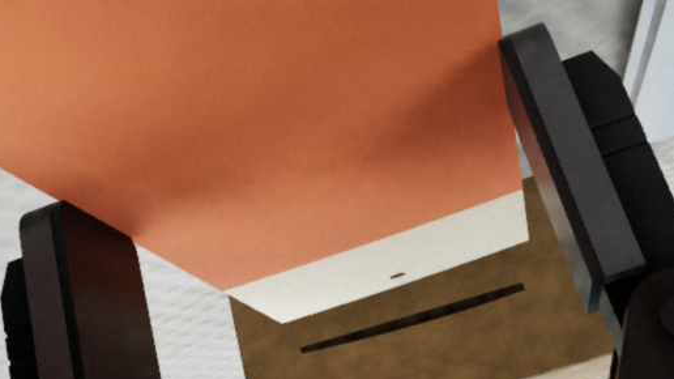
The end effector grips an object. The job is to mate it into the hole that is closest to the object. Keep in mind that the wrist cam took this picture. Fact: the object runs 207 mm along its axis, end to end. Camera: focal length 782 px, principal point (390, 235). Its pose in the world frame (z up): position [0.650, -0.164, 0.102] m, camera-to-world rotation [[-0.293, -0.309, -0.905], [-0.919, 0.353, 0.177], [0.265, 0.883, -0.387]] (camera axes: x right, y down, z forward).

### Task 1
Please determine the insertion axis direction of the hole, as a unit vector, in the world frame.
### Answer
[-0.98, 0.21, 0.00]
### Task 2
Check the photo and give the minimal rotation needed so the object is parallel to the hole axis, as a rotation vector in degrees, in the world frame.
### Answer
[1, 3, -8]
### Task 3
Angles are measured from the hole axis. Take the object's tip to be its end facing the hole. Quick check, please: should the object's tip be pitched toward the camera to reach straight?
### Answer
Yes
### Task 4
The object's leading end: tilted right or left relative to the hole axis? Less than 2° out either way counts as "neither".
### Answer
Right
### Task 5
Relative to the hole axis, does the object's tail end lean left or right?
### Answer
Left
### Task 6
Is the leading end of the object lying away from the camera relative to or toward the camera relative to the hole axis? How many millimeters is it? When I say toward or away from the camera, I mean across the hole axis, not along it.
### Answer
Toward, 0.2 mm
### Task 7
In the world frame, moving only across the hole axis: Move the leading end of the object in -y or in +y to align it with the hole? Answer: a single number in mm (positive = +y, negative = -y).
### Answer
-0.1
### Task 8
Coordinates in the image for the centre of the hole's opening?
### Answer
(413, 320)
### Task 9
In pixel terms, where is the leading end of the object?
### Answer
(403, 282)
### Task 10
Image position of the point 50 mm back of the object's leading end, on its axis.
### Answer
(355, 223)
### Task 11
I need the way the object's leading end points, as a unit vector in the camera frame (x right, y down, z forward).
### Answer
[0.21, 0.29, 0.93]
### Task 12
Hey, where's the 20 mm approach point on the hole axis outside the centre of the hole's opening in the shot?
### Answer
(408, 300)
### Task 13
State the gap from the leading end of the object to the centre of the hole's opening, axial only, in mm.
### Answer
36.0 mm
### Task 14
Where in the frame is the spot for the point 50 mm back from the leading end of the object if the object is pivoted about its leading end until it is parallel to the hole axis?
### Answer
(383, 202)
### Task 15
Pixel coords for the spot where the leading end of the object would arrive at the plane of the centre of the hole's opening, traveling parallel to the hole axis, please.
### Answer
(412, 320)
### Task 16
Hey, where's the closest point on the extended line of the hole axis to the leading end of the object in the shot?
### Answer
(403, 281)
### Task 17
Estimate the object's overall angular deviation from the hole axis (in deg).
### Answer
8°
